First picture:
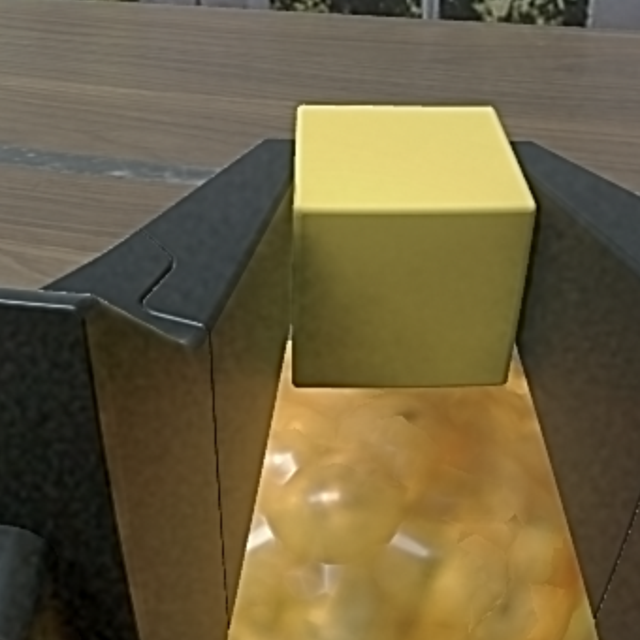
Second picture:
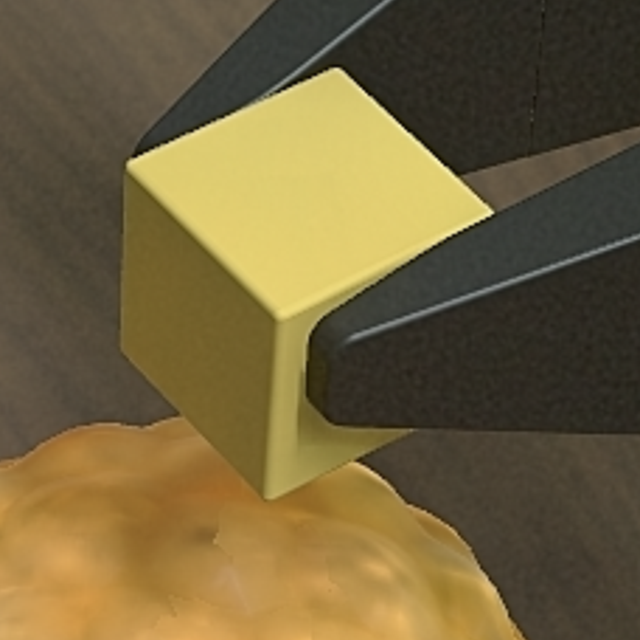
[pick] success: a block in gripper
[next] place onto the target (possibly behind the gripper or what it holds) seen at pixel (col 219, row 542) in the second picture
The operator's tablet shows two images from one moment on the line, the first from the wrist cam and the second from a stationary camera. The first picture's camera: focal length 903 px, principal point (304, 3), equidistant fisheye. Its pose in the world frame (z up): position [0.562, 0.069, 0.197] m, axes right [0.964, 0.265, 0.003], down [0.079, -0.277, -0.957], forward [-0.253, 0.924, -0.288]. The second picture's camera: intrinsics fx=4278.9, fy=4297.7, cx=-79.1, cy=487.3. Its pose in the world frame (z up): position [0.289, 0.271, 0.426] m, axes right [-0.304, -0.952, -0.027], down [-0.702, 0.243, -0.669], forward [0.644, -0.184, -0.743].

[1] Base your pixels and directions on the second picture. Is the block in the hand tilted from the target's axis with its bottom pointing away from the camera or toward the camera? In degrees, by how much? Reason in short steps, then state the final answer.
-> If it were straight, the block would be seen about 44° from end-on
It's seen about 45° from end-on
Its upper end leans 45 - 44 = 1° away from the camera, so its bottom points toward the camera
Final answer: 1° toward
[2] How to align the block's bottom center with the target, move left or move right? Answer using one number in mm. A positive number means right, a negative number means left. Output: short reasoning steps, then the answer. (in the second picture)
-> Bottom at (295, 376), target at (219, 542)
Gap along the axis ≈ 22.2 mm
Pushed straight on, it lands at (287, 530)
Its miss has a component of 66.6 px right
Scale that way ≈ 10.09 px/mm
Offset = 66.6 / 10.09 = 6.6 mm
Final answer: -6.6
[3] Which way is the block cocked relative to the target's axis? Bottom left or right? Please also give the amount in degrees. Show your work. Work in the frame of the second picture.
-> Bottom at (295, 376)
20 mm back along its center line: (306, 223)
If it were straight, that would be at (303, 226)
The difference has a component of 2.6 px right
At about 10.88 px/mm, that's 2.6 / 10.88 = 0.2 mm
Its upper end leans asin(0.2 / 20) = 1° that way, so its bottom points left
Final answer: 1° left
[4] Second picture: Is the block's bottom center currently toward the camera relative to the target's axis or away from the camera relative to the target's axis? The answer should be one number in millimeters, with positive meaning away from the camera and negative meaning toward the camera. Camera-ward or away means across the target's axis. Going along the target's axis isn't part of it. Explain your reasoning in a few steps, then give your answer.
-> The second picture: bottom at (295, 376), target at (219, 542)
The first picture: bottom at (393, 324), target at (398, 418)
Let g be the gap along the axis, d the offset away from the second picture's camera, and s the offset to the right in the second picture
s ≈ 6.6 mm
In the second picture it looks 16.1 mm out along the axis: 0.66 g + 0.75 d - 0.01 s = 16.1
In the first picture it looks 11.7 mm out along the axis: 0.73 g - 0.34 d - 0.59 s = 11.7
Solving: g = 22.3 mm, d = 2.0 mm
Final answer: 2.0
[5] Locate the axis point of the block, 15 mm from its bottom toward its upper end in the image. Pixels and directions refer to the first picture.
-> (401, 223)
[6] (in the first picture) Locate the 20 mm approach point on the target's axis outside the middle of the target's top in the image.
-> (406, 308)
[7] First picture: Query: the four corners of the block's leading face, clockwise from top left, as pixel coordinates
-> (295, 268), (475, 267), (508, 387), (291, 390)
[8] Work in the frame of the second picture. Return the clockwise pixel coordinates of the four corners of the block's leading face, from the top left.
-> (116, 350), (323, 253), (476, 402), (266, 507)
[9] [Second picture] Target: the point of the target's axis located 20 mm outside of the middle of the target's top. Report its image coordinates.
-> (225, 404)
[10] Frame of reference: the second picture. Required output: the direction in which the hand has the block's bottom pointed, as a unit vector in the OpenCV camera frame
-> [0.01, 0.69, 0.73]
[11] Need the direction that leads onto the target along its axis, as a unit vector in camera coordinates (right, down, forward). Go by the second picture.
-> [0.03, 0.67, 0.74]
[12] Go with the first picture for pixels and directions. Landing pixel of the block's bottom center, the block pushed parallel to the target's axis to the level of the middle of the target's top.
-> (384, 449)
